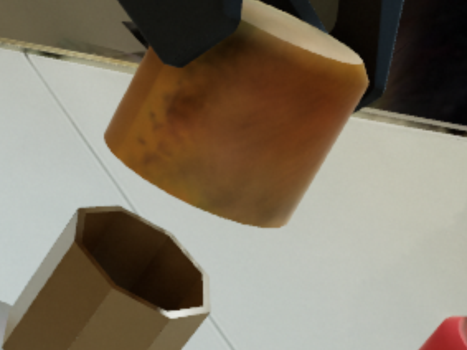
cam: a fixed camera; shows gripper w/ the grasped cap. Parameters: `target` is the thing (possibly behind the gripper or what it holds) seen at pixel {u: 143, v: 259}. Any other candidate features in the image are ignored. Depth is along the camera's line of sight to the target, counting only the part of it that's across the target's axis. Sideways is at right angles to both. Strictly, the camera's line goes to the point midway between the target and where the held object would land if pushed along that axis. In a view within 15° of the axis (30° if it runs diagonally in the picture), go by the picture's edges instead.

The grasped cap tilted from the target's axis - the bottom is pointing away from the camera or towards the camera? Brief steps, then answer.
If it were straight, the grasped cap would be seen about 66° from end-on
It's seen about 74° from end-on
Its upper end leans 74 - 66 = 8° away from the camera, so its bottom points towards the camera
=> towards

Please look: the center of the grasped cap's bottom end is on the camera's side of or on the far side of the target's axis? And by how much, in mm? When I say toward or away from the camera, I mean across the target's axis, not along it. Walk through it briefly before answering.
Bottom at [196, 175], target at [143, 259]
Gap along the axis ≈ 16.9 mm
Pushed straight on, it lands at [144, 247]
Its miss has a component of 9.5 px away from the camera
Scale that way ≈ 2.73 px/mm
Offset = 9.5 / 2.73 = 3.5 mm
=> far side, 3.5 mm

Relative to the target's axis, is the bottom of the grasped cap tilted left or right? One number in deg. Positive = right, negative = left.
+9

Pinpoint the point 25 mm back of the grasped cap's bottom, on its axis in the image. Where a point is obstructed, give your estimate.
[263, 40]

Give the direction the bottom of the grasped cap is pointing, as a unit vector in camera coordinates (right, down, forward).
[-0.38, 0.86, 0.33]

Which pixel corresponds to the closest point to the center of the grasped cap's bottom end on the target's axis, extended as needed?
[196, 185]

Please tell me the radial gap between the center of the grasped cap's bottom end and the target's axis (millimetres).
3.6 mm

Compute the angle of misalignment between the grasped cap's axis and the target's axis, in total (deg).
12°
